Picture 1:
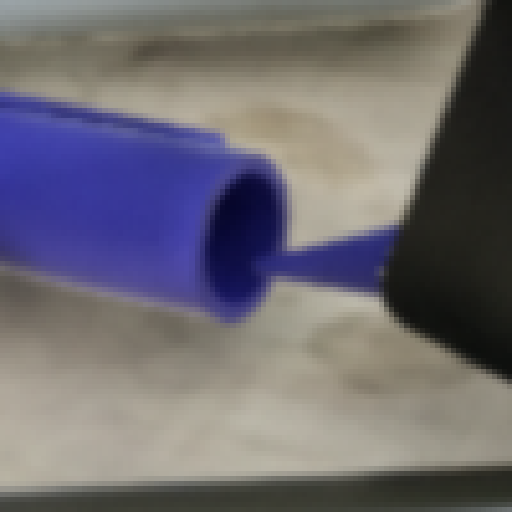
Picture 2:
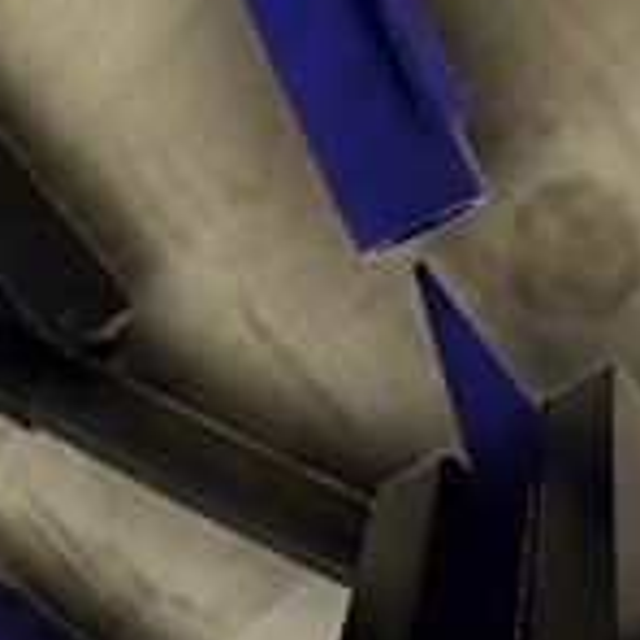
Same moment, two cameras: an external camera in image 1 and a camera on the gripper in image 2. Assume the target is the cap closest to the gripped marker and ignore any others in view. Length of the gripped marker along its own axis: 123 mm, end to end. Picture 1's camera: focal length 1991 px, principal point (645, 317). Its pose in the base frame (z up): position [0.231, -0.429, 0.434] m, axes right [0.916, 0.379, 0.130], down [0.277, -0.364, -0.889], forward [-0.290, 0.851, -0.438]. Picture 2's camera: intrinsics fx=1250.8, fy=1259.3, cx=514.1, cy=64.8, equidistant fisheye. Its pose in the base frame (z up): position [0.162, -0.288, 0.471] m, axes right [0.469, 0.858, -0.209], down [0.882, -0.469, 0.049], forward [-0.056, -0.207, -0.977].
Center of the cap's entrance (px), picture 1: (243, 238)
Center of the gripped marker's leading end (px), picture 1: (254, 267)
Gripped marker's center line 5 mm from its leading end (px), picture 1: (320, 265)
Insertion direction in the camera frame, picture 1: [-0.92, -0.19, 0.33]
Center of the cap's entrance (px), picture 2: (424, 227)
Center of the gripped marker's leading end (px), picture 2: (417, 263)
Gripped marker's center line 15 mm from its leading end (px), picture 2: (501, 428)
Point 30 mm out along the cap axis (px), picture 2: (591, 559)
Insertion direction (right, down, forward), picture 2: [-0.45, -0.88, 0.15]
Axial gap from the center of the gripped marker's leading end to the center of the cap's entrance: 2 mm
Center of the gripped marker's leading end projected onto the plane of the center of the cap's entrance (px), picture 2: (405, 238)
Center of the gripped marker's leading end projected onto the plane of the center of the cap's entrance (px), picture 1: (226, 261)

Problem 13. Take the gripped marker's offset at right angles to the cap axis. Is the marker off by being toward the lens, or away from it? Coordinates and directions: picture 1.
Toward the lens, 2 mm.

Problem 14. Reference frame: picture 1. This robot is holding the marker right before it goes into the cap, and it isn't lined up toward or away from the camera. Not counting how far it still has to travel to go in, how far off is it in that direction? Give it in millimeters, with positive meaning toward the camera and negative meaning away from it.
+2 mm

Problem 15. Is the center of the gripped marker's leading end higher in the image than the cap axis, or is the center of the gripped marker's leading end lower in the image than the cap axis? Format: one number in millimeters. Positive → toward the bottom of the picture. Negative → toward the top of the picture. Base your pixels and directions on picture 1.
2

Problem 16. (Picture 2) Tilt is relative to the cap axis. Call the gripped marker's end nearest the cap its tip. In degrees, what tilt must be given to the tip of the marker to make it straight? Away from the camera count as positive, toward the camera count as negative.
-12°

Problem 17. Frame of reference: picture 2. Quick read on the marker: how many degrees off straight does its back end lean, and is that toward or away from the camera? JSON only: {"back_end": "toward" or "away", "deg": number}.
{"back_end": "toward", "deg": 12}
